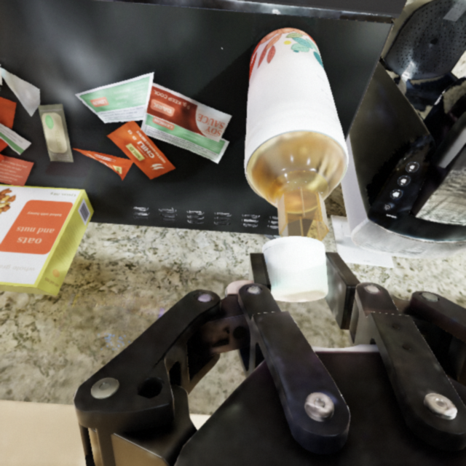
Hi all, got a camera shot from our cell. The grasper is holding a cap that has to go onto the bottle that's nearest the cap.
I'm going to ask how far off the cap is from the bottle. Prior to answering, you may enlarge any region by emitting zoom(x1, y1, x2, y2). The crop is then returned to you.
zoom(210, 170, 360, 320)
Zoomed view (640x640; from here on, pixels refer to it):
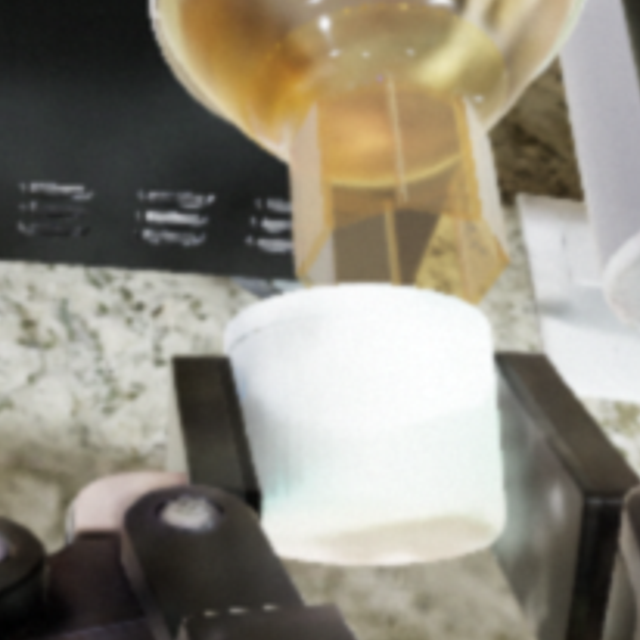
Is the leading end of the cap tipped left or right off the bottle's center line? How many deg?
4° right
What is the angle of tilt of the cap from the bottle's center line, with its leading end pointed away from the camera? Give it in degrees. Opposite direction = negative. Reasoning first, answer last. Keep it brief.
Leading end at (354, 335)
20 mm back along its center line: (358, 496)
If it were straight, that would be at (367, 481)
The difference has a component of 19.1 px away from the camera
At about 4.35 px/mm, that's 19.1 / 4.35 = 4.4 mm
Its back end leans asin(4.4 / 20) = 13° that way, so its leading end points towards the camera
Final answer: -13
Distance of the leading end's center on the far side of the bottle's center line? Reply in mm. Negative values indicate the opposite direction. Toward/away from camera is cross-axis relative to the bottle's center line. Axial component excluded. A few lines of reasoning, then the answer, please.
Leading end at (354, 335), bottle at (401, 269)
Gap along the axis ≈ 12.4 mm
Pushed straight on, it lands at (347, 255)
Its miss has a component of 19.3 px towards the camera
Scale that way ≈ 4.85 px/mm
Offset = 19.3 / 4.85 = 4.0 mm
Final answer: -4.0
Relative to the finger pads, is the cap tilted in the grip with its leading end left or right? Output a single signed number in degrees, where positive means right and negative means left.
3
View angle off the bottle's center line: 52°
